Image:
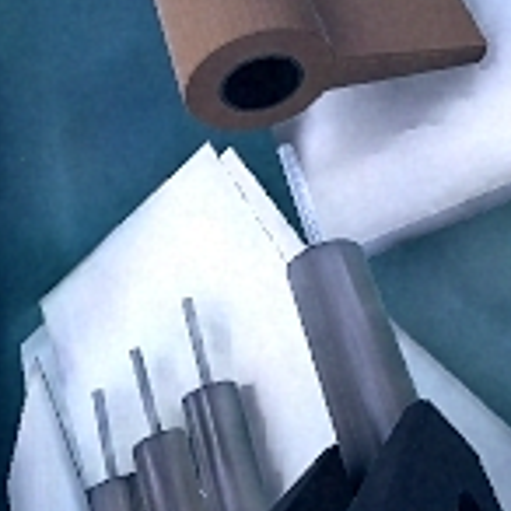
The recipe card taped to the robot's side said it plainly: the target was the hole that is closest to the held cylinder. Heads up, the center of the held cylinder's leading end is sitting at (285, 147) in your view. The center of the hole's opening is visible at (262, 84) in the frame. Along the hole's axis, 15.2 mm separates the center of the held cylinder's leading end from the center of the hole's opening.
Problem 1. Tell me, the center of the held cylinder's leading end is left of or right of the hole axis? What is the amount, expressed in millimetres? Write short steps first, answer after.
Leading end at (285, 147), hole at (262, 84)
Gap along the axis ≈ 15.2 mm
Pushed straight in, it lands at (264, 90)
Its miss has a component of 0.1 px right
Scale that way ≈ 4.75 px/mm
Offset = 0.1 / 4.75 = 0.0 mm
Answer: 0.0 mm
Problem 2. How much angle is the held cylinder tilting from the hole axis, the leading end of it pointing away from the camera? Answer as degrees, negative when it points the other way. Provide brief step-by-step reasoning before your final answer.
If it were straight, the held cylinder would be seen about 59° from end-on
It's seen about 54° from end-on
Its back end leans 59 - 54 = 5° closer to the camera, so its leading end points farther from the camera
Answer: 5
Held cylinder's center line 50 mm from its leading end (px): (366, 382)
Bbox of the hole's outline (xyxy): [224, 57, 299, 108]
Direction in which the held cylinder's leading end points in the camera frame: [-0.32, -0.79, 0.52]
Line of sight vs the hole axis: 53°
